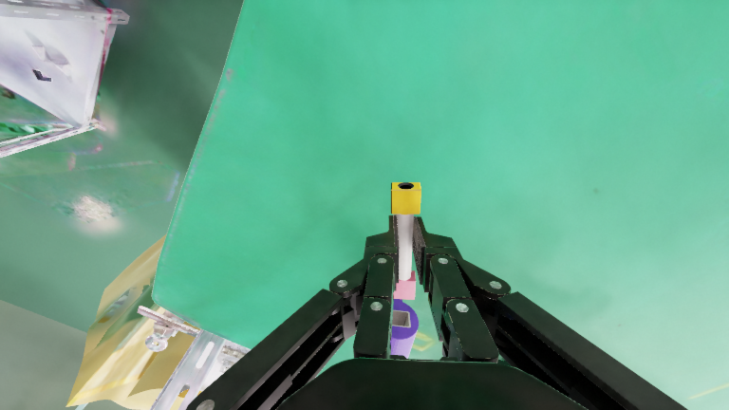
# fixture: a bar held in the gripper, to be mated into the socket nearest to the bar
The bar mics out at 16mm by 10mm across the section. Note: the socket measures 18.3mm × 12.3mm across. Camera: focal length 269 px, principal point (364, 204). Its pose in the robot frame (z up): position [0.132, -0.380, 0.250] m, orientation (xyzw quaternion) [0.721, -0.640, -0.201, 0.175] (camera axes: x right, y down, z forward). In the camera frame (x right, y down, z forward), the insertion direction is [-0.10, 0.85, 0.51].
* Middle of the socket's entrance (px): (396, 318)
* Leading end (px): (402, 294)
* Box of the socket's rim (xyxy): [384, 309, 409, 326]
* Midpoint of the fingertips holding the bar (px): (404, 229)
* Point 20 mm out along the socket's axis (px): (401, 300)
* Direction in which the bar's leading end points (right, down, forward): [0.05, 0.87, 0.49]
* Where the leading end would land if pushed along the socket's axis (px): (396, 320)
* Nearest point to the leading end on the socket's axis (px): (403, 291)

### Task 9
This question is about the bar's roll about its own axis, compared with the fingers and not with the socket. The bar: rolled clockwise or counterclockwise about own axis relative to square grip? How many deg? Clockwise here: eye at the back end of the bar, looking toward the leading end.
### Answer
2° clockwise

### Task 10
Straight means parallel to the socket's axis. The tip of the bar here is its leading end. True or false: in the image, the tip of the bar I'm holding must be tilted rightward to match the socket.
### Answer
False

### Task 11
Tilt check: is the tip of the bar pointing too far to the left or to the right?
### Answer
right

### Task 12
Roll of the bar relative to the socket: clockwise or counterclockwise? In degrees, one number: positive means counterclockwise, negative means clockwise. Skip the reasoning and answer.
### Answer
-3

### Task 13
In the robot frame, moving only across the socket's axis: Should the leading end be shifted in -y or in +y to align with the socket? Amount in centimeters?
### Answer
0.05 cm -y

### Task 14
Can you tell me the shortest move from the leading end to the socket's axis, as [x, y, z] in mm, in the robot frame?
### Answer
[0.0, -0.5, -2.2]

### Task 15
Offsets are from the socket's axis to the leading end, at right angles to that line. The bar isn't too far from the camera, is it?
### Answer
No, it isn't.

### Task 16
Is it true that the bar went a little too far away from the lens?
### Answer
No

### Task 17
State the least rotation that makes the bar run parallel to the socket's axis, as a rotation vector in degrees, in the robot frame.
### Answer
[0, -1, -9]
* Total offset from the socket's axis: 0.23 cm
